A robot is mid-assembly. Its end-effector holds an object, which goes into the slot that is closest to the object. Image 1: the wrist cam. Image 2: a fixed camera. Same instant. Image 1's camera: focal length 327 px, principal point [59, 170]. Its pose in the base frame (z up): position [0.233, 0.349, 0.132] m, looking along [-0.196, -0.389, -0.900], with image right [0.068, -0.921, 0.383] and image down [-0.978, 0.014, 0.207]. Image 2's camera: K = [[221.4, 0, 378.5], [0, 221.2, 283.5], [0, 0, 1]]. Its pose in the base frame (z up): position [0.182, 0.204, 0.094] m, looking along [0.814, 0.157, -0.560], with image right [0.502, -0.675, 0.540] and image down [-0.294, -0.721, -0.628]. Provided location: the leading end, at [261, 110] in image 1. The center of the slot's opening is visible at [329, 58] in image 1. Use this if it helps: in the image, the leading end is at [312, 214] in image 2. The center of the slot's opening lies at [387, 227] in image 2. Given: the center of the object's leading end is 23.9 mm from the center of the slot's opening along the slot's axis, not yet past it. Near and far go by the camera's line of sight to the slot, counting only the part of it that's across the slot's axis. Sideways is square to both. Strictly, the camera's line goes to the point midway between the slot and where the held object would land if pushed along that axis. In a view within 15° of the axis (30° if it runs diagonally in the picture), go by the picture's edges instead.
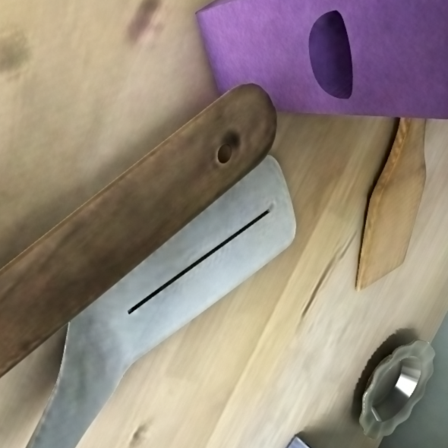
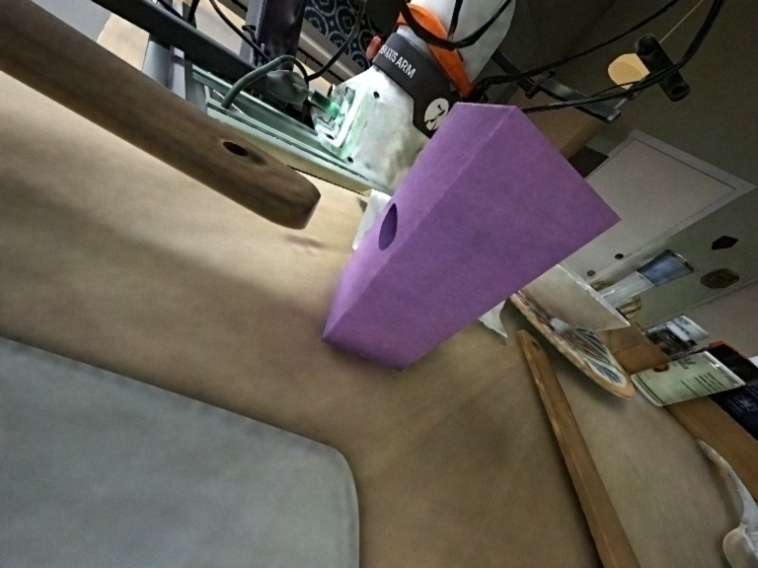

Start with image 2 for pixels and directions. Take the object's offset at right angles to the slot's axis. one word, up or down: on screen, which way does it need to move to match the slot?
up

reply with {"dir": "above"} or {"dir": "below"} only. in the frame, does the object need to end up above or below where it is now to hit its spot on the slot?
{"dir": "above"}

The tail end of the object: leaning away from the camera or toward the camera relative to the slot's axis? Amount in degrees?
Toward, 1°

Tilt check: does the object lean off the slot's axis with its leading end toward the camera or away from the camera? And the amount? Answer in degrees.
Away, 1°

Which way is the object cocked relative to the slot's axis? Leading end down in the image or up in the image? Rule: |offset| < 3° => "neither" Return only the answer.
neither

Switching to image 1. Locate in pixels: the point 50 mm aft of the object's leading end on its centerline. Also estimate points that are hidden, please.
[150, 198]

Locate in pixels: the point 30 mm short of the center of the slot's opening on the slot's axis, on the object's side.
[266, 106]

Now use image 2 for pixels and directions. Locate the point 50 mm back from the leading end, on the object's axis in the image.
[122, 100]

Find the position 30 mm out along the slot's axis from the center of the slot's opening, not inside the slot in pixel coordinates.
[307, 177]

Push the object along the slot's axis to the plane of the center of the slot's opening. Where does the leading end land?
[375, 250]

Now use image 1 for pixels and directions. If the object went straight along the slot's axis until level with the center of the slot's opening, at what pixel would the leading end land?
[307, 75]
